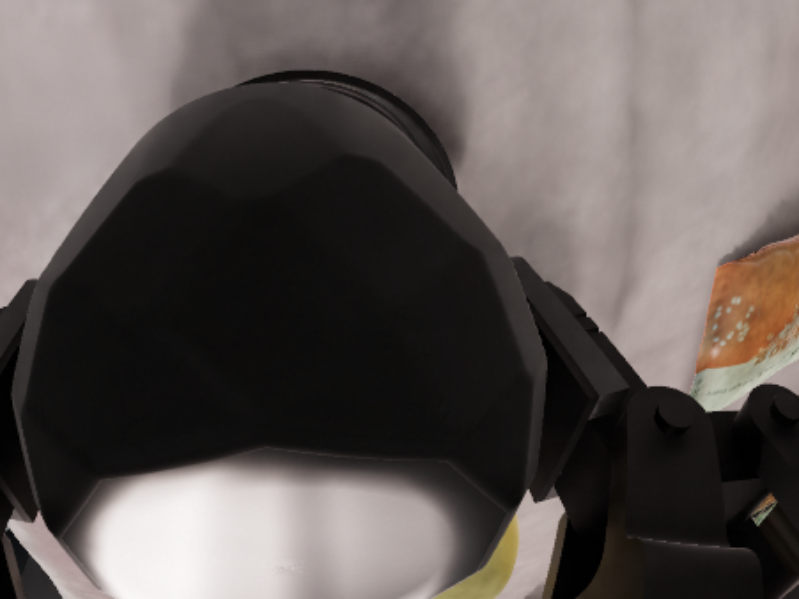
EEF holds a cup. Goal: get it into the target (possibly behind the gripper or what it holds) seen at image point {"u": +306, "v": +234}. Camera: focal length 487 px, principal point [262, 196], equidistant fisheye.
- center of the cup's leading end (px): [274, 263]
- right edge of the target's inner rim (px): [452, 216]
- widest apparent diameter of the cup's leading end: 347 px
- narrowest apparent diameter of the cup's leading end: 307 px
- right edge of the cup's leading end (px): [447, 241]
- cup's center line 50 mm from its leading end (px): [281, 453]
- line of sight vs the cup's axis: 29.3°
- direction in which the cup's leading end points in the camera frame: [0.00, -0.37, 0.93]
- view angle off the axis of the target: 23.9°
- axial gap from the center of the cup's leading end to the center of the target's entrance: 21.8 mm
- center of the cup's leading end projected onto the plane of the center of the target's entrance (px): [273, 224]
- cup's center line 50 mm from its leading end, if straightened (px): [279, 443]
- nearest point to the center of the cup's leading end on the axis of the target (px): [313, 275]

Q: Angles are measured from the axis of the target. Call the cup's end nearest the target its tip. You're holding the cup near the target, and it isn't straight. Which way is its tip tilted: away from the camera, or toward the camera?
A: toward

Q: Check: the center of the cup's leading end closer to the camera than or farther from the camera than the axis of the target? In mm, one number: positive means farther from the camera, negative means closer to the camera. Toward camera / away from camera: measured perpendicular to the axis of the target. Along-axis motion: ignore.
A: -3.9

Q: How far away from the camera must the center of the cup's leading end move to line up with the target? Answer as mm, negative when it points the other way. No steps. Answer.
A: 3.9
